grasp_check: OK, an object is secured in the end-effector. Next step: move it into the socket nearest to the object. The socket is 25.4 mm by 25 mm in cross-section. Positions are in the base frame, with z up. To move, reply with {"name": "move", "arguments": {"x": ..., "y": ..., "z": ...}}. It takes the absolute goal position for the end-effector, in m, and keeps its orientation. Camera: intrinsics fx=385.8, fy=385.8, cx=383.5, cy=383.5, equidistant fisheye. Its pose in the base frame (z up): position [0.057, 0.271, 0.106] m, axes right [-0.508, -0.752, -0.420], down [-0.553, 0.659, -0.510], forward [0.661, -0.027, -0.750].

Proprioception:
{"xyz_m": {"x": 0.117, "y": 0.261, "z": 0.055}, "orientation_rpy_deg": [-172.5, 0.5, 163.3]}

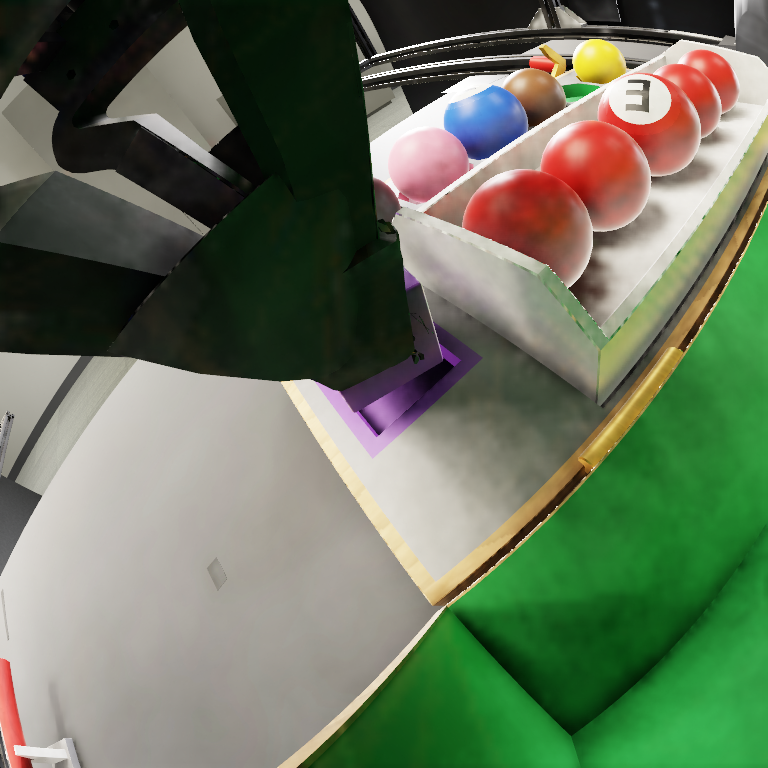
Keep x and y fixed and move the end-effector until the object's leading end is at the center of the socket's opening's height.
{"name": "move", "arguments": {"x": 0.117, "y": 0.261, "z": 0.049}}
